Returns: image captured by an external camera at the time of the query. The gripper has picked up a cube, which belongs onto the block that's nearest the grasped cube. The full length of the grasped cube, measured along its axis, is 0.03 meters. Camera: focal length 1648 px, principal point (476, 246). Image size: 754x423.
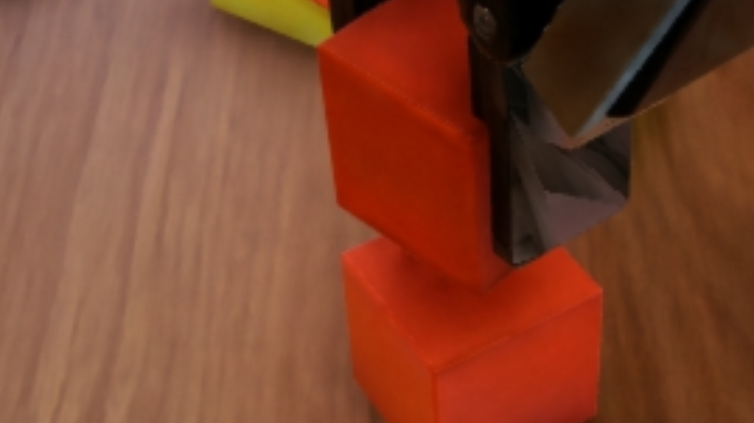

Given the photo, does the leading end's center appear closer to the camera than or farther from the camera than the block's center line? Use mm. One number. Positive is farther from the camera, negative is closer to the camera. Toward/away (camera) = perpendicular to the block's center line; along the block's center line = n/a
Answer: 4.0
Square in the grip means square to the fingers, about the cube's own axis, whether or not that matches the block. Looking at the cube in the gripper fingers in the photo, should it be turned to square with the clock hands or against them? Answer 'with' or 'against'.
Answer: with
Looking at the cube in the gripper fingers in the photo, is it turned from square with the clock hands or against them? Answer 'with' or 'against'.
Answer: against
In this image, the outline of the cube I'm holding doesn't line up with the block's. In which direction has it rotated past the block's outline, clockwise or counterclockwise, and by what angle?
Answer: Counterclockwise, 15.1°.
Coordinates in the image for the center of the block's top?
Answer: (469, 271)
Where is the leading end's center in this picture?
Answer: (473, 200)
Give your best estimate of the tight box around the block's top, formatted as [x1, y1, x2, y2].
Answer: [336, 179, 606, 373]
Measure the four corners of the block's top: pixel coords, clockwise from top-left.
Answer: (336, 252), (502, 179), (606, 290), (432, 373)
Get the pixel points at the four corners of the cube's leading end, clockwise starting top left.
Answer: (334, 205), (468, 109), (612, 194), (479, 302)
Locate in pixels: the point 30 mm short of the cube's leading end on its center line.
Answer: (464, 39)
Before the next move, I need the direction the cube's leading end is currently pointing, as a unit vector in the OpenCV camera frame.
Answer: [0.04, 0.70, 0.71]
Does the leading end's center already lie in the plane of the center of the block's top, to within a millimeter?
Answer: no
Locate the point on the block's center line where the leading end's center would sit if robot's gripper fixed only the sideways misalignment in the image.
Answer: (467, 219)
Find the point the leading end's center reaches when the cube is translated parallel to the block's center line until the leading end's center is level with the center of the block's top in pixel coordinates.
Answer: (475, 252)
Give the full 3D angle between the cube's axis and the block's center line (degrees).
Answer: 0.8°
